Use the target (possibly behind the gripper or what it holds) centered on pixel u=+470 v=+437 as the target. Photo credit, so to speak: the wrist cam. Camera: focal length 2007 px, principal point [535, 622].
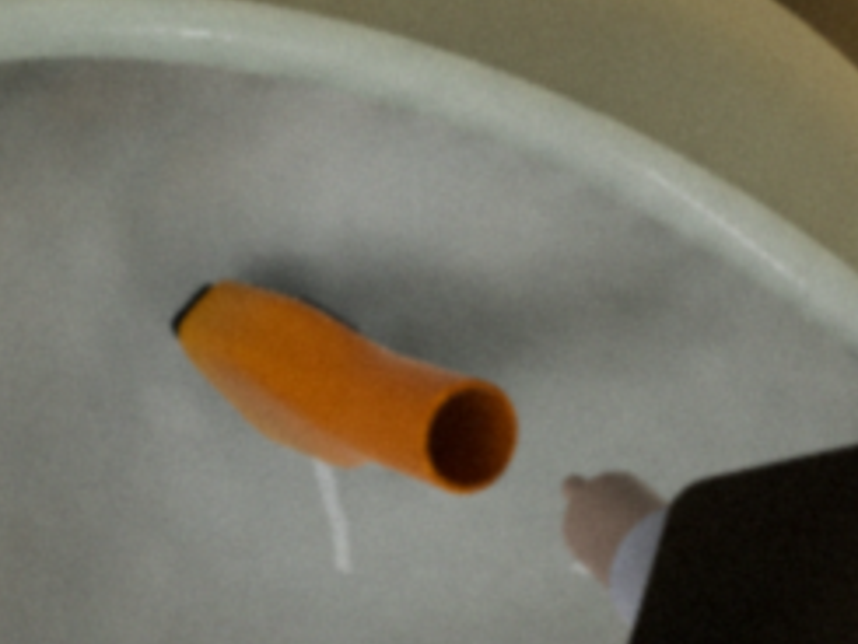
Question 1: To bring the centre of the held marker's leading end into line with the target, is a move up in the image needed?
yes
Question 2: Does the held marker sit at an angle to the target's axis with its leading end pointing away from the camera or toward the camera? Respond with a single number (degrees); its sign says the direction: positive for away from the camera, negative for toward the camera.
5
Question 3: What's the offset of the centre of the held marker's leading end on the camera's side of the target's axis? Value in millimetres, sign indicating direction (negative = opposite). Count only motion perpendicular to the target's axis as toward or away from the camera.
3
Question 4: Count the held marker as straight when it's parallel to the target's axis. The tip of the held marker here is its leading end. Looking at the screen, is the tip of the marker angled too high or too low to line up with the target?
Too high
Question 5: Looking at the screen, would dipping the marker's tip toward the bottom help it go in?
Yes
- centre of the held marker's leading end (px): [569, 483]
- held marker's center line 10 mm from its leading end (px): [623, 532]
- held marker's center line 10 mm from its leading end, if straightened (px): [643, 509]
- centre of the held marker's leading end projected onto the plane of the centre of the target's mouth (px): [442, 438]
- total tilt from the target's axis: 14°
